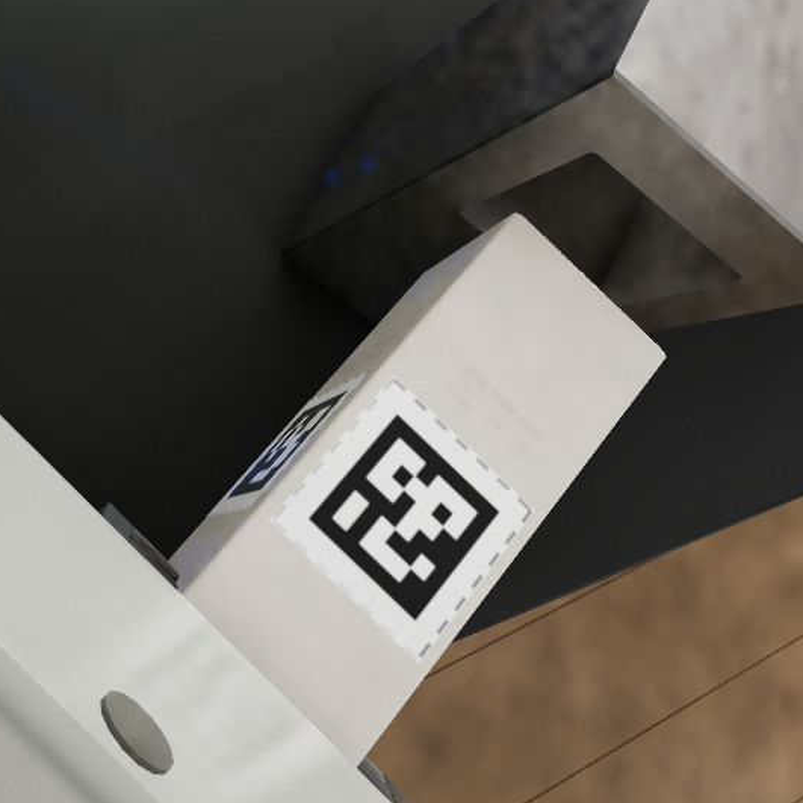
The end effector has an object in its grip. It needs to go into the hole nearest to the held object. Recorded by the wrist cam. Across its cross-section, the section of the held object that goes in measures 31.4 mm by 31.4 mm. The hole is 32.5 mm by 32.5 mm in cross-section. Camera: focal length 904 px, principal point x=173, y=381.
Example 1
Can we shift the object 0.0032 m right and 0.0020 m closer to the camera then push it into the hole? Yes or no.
No. Swing the object's back end 11.3° right and 5.0° farther from the camera, pivoting on its leading end. Twist it 9.1° clockwise, as seen from its back end. Then make that move, and slide it straight in.

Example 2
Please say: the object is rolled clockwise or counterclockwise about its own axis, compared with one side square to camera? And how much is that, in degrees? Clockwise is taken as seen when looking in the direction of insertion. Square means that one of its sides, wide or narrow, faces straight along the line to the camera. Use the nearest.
15.2° clockwise

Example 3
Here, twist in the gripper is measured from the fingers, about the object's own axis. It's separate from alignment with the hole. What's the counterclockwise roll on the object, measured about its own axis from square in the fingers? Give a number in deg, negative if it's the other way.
1.4

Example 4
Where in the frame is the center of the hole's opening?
x=589, y=243

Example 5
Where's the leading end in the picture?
x=534, y=309

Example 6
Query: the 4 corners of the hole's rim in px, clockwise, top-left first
x=457, y=212, x=593, y=150, x=744, y=278, x=586, y=314

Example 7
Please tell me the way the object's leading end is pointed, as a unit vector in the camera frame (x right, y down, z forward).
[0.67, -0.70, 0.27]

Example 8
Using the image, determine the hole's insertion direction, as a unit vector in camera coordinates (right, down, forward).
[0.50, -0.83, 0.25]

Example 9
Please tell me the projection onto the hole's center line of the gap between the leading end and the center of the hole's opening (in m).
0.0140

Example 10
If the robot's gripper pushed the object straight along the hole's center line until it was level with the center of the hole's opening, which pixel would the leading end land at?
x=567, y=242

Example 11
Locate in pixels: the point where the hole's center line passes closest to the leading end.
x=556, y=311

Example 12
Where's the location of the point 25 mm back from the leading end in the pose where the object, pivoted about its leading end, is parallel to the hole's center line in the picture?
x=472, y=436
